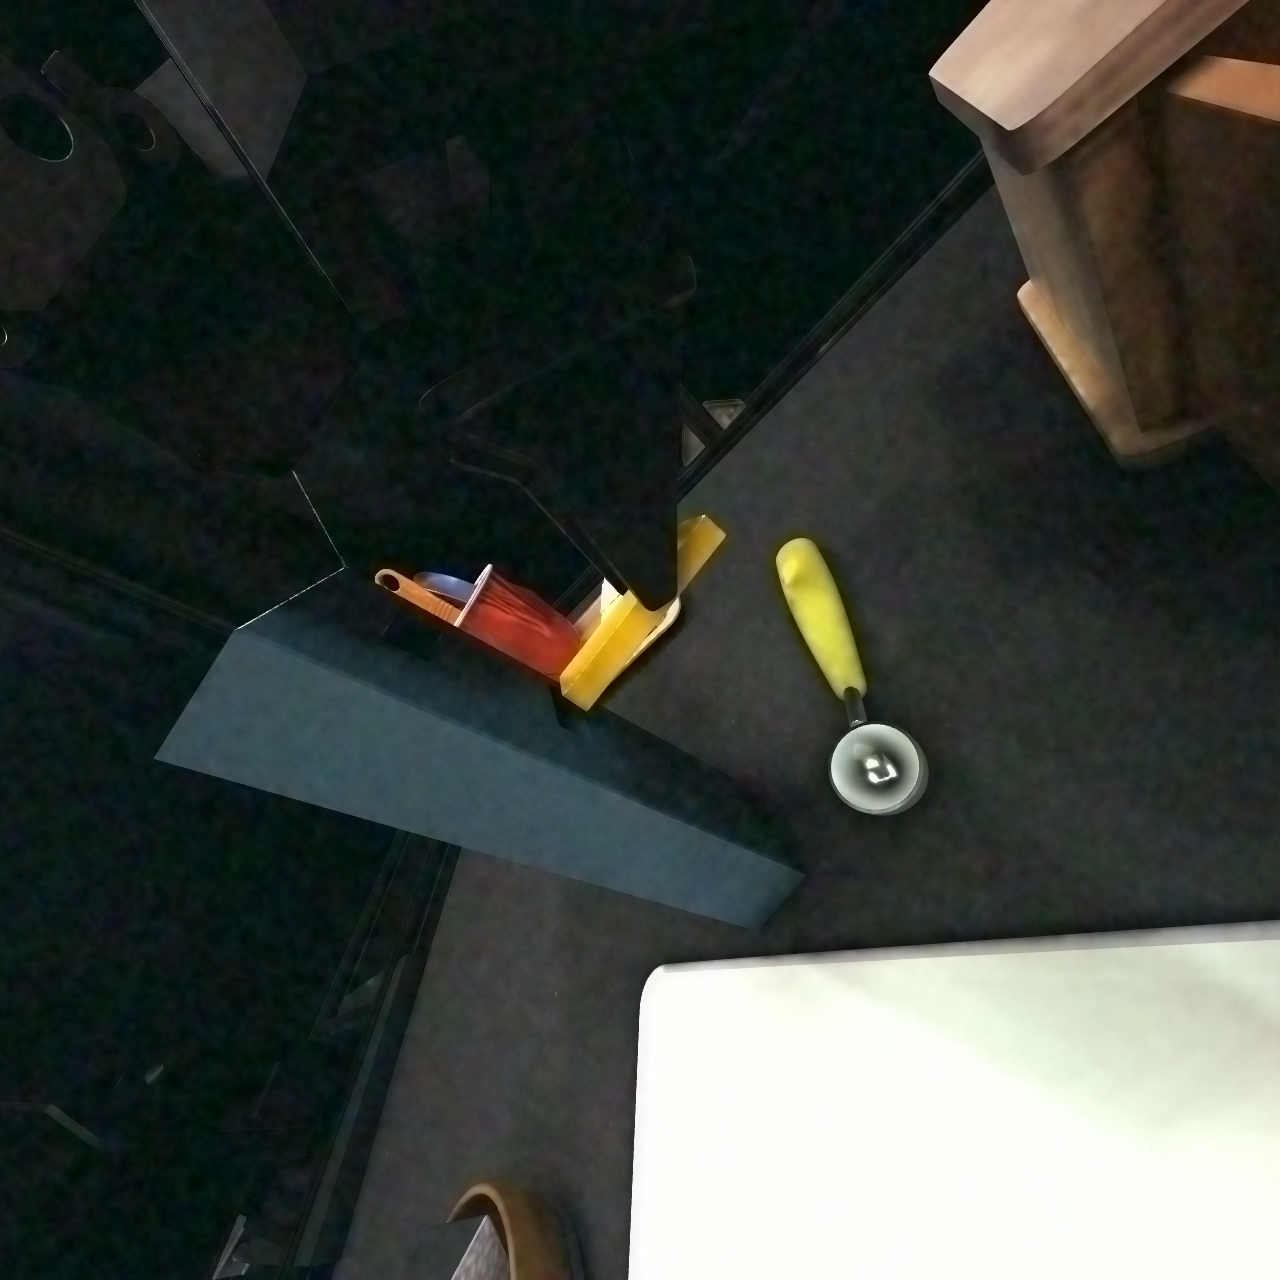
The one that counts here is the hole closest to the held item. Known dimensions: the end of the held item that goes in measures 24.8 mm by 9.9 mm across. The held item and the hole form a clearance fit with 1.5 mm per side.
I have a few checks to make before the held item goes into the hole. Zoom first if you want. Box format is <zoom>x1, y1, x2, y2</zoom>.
<zoom>480, 390, 880, 790</zoom>
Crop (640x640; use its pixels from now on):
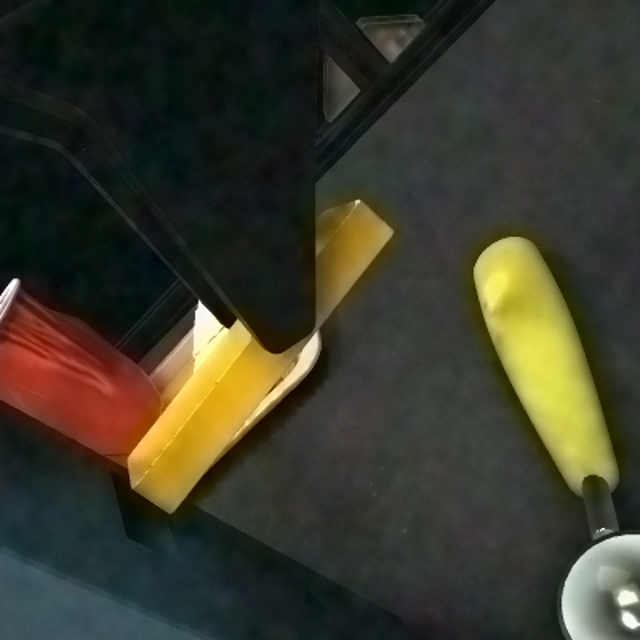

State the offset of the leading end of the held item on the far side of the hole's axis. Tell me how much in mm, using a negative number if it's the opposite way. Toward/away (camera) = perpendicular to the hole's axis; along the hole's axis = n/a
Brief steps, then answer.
Leading end at (146, 486), hole at (143, 513)
Gap along the axis ≈ 1.5 mm
Pushed straight in, it lands at (142, 491)
Its miss has a component of 16.8 px farther from the camera
Scale that way ≈ 1.55 px/mm
Offset = 16.8 / 1.55 = 10.8 mm
Answer: +10.8

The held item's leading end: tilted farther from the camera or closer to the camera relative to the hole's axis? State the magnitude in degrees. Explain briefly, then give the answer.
If it were straight, the held item would be seen about 72° from end-on
It's seen about 78° from end-on
Its rear end leans 78 - 72 = 6° farther from the camera, so its leading end points closer to the camera
Answer: 6° closer

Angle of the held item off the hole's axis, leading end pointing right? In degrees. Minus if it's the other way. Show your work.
Leading end at (146, 486)
50 mm back along its center line: (286, 308)
If it were straight, that would be at (282, 304)
The difference has a component of 5.3 px right
At about 4.61 px/mm, that's 5.3 / 4.61 = 1.1 mm
Its rear end leans asin(1.1 / 50) = 1° that way, so its leading end points left
Answer: -1

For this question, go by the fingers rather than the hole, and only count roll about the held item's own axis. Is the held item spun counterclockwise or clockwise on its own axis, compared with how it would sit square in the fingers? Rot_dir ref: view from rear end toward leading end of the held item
clockwise

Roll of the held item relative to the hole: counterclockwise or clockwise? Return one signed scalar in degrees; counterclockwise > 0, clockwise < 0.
-11
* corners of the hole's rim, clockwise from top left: (109, 469), (157, 494), (182, 564), (126, 537)
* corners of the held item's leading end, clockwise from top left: (126, 458), (159, 481), (168, 518), (129, 492)
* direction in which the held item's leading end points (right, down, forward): [-0.62, 0.79, 0.01]
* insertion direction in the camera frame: [-0.60, 0.79, 0.10]
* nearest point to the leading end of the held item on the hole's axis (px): (147, 508)
